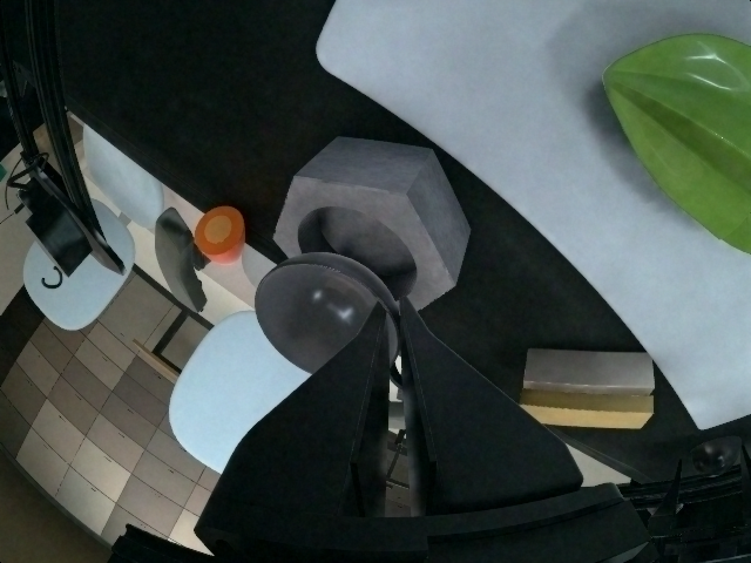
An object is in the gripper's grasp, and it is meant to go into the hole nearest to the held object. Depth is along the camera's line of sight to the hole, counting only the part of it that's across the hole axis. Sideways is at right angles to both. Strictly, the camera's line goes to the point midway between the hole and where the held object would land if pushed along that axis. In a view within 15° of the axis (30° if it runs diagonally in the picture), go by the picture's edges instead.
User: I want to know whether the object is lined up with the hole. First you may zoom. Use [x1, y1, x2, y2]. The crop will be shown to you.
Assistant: [210, 160, 470, 420]
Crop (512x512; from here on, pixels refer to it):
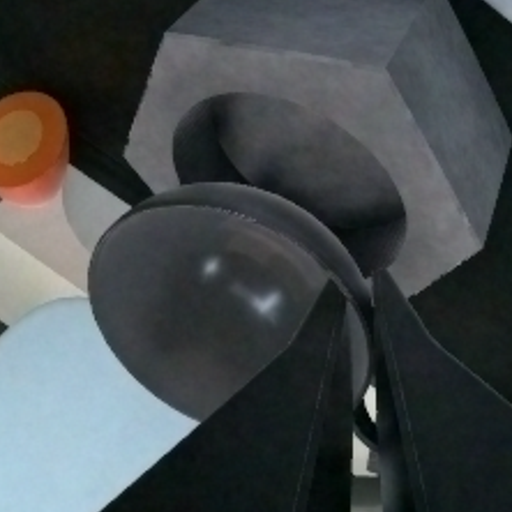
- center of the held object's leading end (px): (270, 250)
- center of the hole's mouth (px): (283, 197)
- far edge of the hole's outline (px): (249, 257)
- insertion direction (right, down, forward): [0.37, -0.72, 0.59]
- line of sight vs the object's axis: 40 degrees
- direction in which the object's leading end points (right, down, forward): [0.26, -0.54, 0.80]
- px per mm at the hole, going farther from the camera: 3.3
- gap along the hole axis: 4.8 mm
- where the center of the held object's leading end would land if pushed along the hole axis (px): (280, 233)
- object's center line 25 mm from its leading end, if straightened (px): (212, 353)

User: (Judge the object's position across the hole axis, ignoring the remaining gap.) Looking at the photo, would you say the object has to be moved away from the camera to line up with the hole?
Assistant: No

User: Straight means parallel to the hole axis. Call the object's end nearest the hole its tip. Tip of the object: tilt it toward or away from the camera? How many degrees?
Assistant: Toward, 17°

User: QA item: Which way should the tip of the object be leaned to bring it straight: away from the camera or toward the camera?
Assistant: The tip should be leaned 17° toward the camera.
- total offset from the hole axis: 10.9 mm
